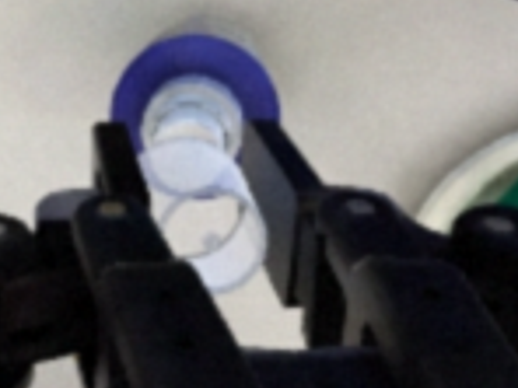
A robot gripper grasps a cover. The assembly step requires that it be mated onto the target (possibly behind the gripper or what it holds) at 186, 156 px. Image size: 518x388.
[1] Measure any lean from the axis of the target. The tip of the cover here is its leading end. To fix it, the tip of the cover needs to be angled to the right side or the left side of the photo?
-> It needs to be angled to the right side.

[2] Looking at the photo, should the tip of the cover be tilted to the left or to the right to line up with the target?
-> To the right.

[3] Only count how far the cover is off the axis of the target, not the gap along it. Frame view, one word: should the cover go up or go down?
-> up

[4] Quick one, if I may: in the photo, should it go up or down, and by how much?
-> Up, 2.7 mm
